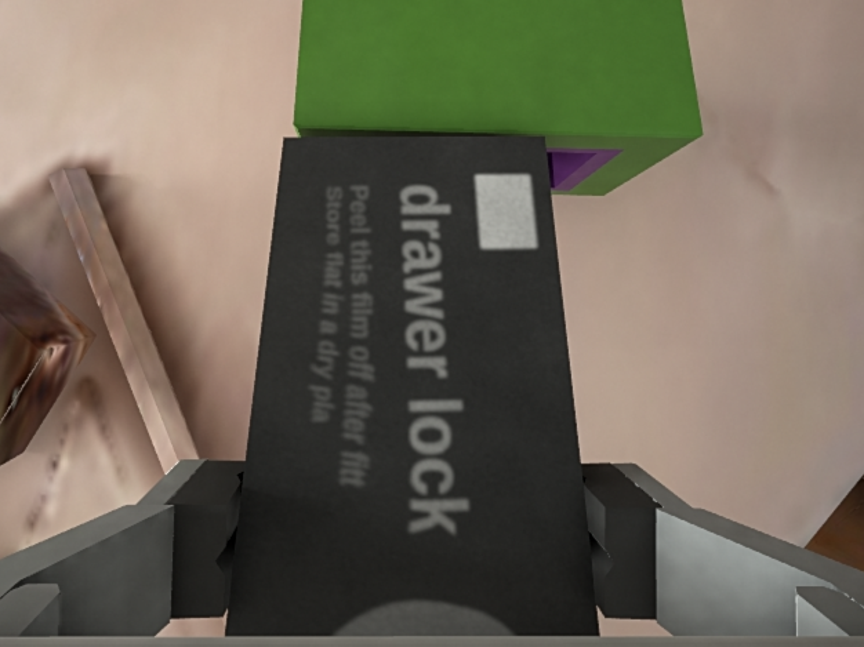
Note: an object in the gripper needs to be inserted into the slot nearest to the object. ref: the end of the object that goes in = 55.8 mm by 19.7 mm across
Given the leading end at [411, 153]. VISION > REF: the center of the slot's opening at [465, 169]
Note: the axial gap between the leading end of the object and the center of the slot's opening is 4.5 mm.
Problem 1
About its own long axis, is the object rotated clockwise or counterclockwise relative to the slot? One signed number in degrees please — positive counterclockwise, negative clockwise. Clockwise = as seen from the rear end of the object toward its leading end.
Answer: -1
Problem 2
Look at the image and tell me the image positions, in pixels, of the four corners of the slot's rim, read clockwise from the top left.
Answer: [354, 147], [597, 153], [554, 188], [359, 183]
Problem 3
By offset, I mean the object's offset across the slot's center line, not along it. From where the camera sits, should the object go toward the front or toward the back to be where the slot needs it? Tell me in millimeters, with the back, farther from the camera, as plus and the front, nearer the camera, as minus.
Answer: +20.9 mm
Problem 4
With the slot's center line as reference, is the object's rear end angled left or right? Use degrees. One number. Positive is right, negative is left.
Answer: 0
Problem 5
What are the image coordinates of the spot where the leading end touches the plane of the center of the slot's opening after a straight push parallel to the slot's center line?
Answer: [411, 135]
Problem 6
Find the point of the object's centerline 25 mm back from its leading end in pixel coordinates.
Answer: [411, 261]
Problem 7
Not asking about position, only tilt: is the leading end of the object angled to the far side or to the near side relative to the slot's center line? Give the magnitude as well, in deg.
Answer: Near side, 2 degrees
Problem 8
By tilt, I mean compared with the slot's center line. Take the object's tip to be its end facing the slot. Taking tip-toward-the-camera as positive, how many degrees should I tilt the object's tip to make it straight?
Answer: -2 degrees
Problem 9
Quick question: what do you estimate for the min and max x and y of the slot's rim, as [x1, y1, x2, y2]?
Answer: [354, 147, 597, 188]
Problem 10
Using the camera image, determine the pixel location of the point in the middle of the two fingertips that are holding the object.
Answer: [407, 493]
